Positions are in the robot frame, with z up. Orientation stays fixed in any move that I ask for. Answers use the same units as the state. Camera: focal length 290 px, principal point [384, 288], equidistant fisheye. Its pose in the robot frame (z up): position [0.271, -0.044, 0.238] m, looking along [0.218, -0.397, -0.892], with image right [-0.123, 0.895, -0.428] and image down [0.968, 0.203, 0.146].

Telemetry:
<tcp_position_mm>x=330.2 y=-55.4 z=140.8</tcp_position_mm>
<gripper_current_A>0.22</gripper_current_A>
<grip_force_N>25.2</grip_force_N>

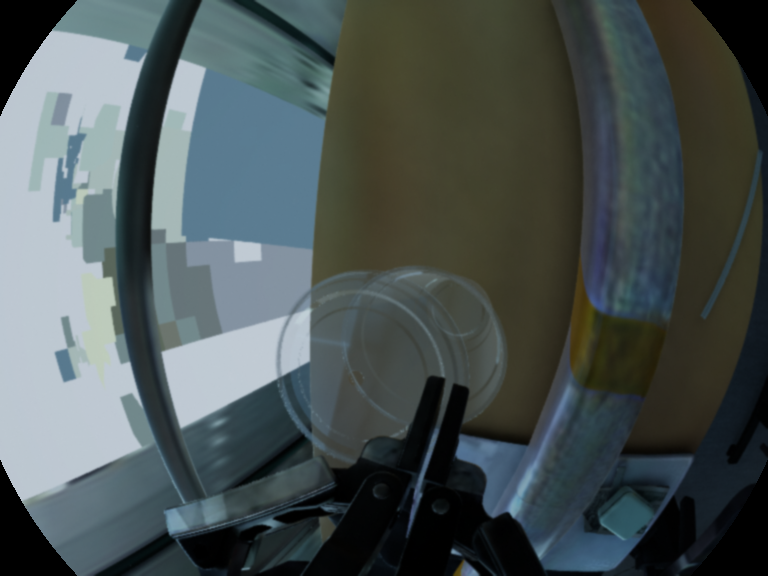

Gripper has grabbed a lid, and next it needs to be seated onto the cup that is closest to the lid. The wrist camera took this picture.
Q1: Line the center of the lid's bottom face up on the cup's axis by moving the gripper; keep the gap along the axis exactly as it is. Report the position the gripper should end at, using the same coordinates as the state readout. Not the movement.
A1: x=325.2 y=-39.1 z=140.8
